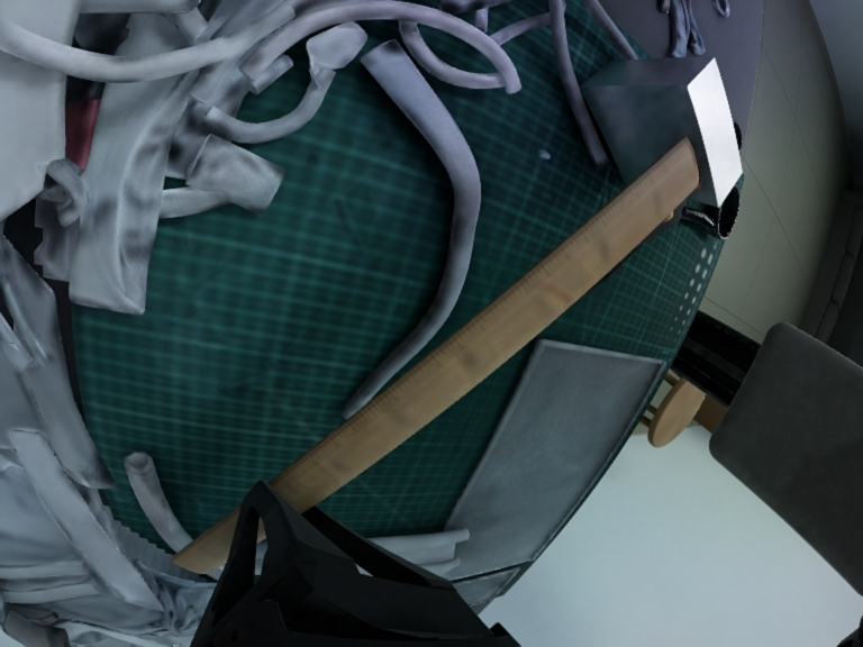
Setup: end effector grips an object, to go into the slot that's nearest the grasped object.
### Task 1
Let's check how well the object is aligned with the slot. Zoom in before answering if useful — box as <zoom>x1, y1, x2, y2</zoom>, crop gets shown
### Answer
<zoom>490, 10, 790, 310</zoom>
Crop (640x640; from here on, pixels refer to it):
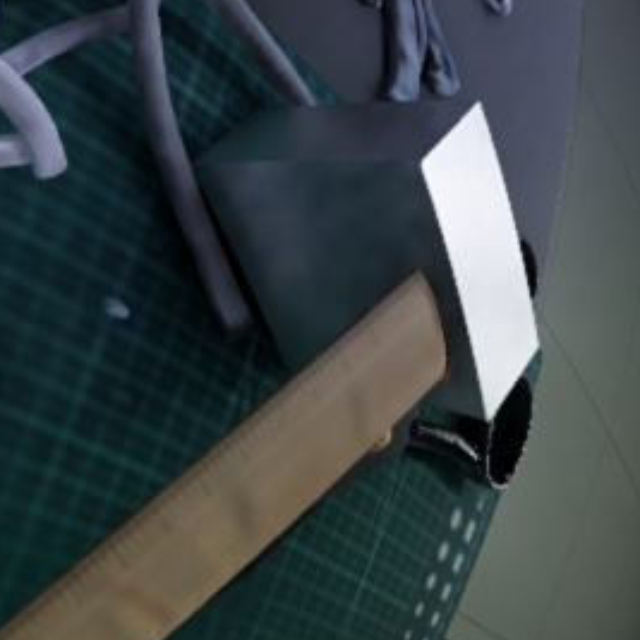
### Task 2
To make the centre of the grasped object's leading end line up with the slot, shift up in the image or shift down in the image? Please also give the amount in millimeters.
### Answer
Down, 0.8 mm
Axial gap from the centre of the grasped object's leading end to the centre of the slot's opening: 10.1 mm
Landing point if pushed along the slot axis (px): [454, 299]
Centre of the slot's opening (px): [437, 327]
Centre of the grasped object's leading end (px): [435, 324]
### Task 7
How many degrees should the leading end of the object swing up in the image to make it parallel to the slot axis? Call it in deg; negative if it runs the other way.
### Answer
5
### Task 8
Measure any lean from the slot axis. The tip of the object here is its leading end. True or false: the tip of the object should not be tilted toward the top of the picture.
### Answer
False
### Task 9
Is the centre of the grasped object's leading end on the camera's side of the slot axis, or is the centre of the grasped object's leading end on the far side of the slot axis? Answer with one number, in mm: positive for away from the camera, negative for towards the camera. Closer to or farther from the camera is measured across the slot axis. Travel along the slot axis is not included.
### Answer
-11.4
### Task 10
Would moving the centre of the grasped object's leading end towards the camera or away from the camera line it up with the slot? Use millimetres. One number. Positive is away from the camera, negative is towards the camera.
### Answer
11.4
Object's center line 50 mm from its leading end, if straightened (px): [313, 472]
